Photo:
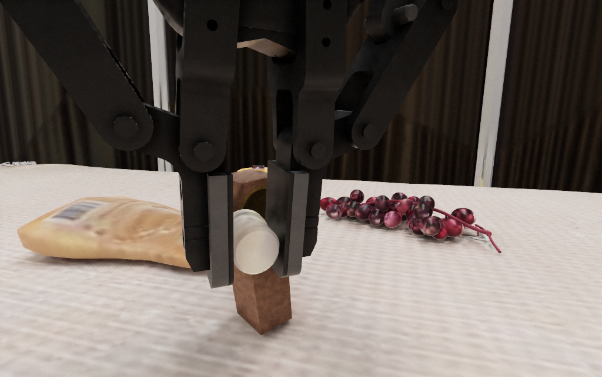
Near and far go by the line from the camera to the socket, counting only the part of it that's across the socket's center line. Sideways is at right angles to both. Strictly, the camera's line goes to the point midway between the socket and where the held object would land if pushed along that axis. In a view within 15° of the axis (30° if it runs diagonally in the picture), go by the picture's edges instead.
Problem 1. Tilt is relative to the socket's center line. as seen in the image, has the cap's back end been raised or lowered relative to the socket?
it's been lowered.
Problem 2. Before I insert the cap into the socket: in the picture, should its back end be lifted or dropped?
Lifted
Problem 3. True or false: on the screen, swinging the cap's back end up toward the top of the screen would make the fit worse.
False
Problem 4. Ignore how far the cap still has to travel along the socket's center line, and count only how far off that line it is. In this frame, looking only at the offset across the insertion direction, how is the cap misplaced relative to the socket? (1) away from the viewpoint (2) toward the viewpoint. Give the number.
2
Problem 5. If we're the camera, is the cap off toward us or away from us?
toward us
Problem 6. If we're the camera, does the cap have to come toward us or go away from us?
away from us
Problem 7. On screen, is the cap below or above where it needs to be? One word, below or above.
below
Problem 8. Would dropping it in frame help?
No
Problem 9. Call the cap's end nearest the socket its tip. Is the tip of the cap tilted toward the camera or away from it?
away
